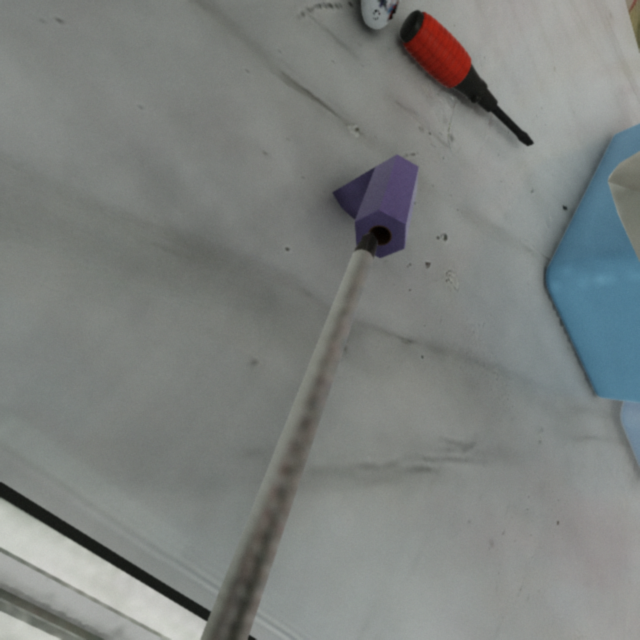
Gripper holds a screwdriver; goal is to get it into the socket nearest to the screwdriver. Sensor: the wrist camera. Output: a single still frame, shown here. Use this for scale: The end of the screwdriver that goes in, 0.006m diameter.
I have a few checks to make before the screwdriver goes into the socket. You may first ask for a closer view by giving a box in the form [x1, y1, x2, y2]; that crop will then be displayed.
[330, 200, 430, 300]
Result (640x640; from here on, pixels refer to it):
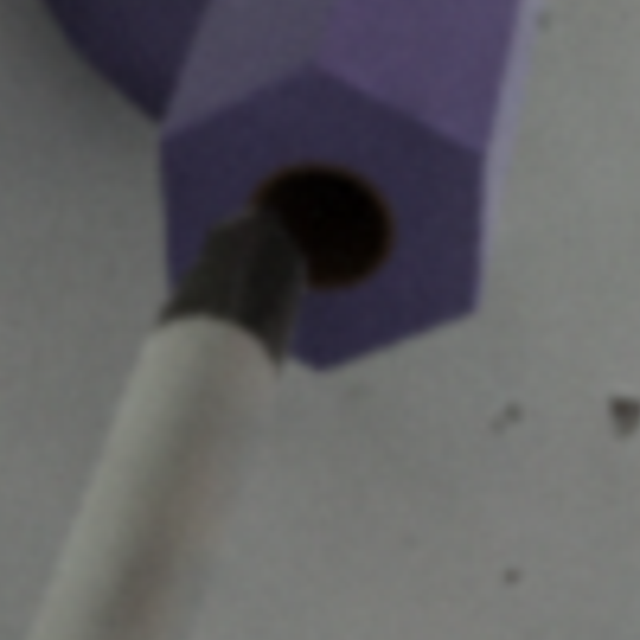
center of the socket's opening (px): (318, 228)
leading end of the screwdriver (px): (266, 214)
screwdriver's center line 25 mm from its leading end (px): (135, 574)
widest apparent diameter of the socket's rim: 137 px
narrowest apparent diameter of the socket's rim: 113 px
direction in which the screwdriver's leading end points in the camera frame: [0.30, -0.72, 0.62]
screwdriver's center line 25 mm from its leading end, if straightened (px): (149, 582)
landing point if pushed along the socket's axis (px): (283, 158)
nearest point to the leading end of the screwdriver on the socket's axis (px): (302, 284)
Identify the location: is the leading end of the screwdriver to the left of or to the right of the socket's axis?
left
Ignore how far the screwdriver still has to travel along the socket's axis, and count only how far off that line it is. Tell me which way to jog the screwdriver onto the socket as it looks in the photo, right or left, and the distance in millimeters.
Right, 2.6 millimeters
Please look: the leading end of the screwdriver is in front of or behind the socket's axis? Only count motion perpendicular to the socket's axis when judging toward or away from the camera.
in front
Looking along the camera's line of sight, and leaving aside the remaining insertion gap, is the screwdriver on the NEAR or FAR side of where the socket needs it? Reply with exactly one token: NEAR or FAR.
NEAR
